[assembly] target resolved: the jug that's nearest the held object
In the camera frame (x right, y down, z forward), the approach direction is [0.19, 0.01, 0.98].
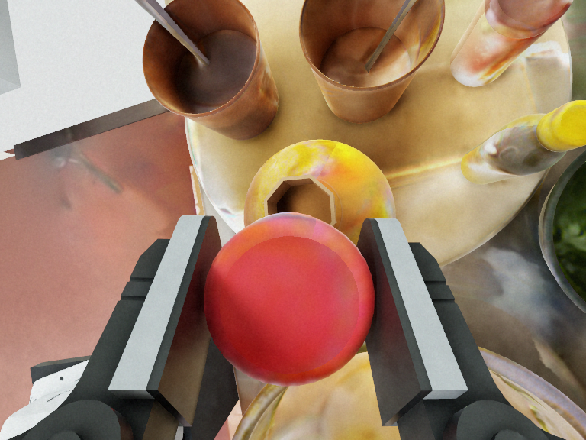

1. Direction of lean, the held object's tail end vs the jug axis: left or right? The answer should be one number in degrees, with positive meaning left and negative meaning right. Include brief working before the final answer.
Leading end at (288, 277)
20 mm back along its center line: (290, 302)
If it were straight, that would be at (269, 295)
The difference has a component of 20.5 px right
At about 4.74 px/mm, that's 20.5 / 4.74 = 4.3 mm
Its tail end leans asin(4.3 / 20) = 12° that way, so its leading end points left
Final answer: -12

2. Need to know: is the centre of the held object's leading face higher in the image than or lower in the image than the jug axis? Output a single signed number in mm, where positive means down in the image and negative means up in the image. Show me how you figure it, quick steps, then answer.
Leading end at (288, 277), jug at (298, 211)
Gap along the axis ≈ 35.0 mm
Pushed straight on, it lands at (306, 260)
Its miss has a component of 49.6 px down in the image
Scale that way ≈ 2.53 px/mm
Offset = 49.6 / 2.53 = 19.6 mm
Final answer: +19.6

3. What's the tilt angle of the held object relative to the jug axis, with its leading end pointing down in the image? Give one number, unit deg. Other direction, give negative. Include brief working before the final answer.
Leading end at (288, 277)
20 mm back along its center line: (290, 302)
If it were straight, that would be at (269, 295)
The difference has a component of 6.9 px down in the image
At about 4.89 px/mm, that's 6.9 / 4.89 = 1.4 mm
Its tail end leans asin(1.4 / 20) = 4° that way, so its leading end points up in the image
Final answer: -4
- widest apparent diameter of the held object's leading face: 130 px
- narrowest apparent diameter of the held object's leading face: 127 px
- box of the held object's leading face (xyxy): [223, 212, 353, 340]
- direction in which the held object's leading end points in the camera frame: [-0.03, -0.06, 1.00]
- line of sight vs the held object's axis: 15 degrees
